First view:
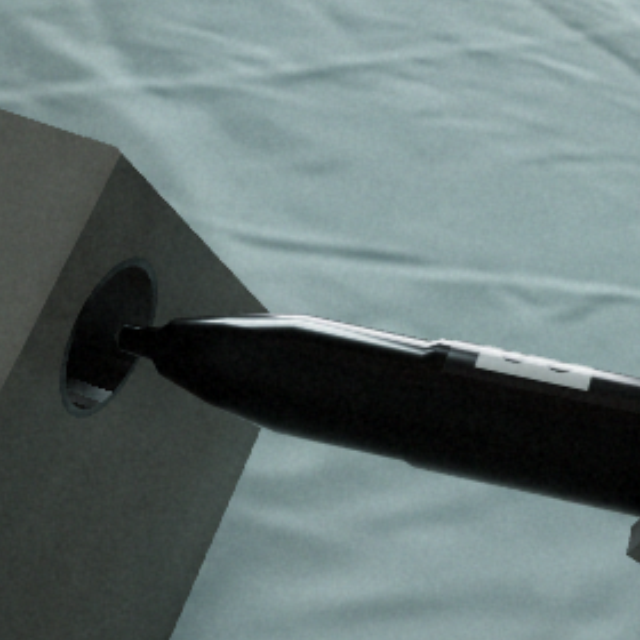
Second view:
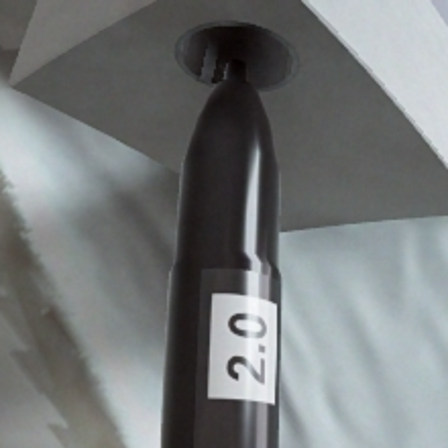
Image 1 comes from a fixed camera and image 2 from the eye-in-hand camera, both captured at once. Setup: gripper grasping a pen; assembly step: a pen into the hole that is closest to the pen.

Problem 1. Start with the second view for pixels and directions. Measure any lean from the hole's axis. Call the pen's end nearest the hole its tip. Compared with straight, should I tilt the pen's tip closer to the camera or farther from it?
Closer to the camera.
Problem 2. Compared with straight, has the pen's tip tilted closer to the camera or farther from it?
Farther from the camera.
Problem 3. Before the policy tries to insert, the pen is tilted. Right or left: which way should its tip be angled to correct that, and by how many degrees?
Right, 5 degrees
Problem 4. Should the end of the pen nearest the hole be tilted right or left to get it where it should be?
right
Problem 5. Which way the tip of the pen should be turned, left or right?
It should be turned to the right.
